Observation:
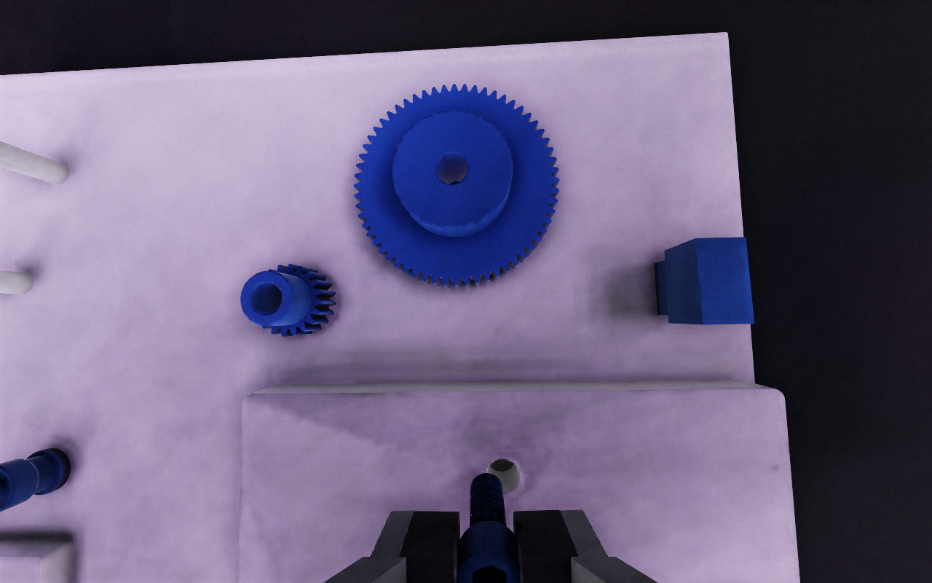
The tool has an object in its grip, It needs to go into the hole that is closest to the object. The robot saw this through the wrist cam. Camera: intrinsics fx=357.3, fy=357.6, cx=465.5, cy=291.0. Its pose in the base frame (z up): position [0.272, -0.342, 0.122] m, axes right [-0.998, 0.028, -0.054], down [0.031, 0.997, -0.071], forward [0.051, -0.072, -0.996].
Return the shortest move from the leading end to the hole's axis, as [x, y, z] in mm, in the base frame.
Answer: [-4.6, -0.3, 0.0]

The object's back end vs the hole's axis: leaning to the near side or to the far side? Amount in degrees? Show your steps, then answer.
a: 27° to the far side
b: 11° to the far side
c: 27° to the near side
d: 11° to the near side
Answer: If it were straight, the object would be seen about 24° from end-on
It's seen about 35° from end-on
Its back end leans 35 - 24 = 11° to the far side, so its leading end points to the near side
Answer: b

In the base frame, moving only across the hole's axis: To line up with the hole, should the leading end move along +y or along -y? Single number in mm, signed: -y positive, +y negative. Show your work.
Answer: Move right ≈ 4.6 mm, along [-1.00, -0.03, 0.00]
Move to the far side ≈ -0.2 mm, along [-0.03, 1.00, 0.00]
y: 4.6 × -0.03 + -0.2 × 1.0 = -0.3 mm
Answer: 0.3

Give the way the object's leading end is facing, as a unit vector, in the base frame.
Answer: [0.01, -0.18, -0.98]

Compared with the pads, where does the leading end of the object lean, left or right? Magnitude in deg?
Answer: 0°

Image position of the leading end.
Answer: (486, 486)

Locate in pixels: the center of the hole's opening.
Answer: (503, 476)

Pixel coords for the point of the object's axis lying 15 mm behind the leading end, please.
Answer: (487, 530)

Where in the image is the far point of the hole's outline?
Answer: (504, 493)

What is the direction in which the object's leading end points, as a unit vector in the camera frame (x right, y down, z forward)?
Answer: [0.04, -0.11, 0.99]

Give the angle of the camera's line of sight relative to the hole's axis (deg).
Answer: 23

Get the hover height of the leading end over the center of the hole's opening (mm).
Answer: 5.1

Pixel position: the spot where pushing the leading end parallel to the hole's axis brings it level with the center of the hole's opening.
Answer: (486, 477)
